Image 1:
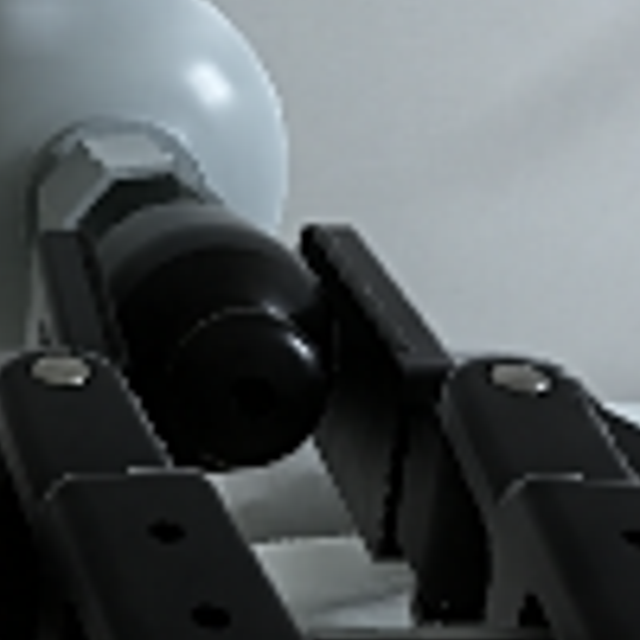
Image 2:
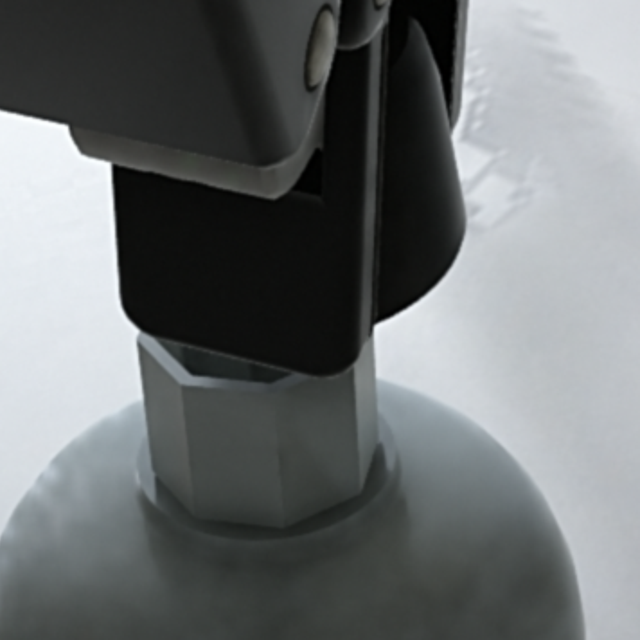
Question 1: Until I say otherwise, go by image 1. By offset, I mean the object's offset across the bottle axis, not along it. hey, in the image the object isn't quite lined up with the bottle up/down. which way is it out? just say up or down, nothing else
down

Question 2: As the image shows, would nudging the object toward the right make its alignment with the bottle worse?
Yes

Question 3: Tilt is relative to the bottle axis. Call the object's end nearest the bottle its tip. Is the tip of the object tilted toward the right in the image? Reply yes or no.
yes

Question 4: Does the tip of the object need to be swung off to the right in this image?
No.

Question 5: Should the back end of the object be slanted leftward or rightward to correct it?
It should be slanted rightward.

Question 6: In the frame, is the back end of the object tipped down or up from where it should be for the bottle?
up

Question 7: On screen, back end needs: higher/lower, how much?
Lower, 7.2°

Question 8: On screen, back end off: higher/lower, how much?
Higher, 7.2°
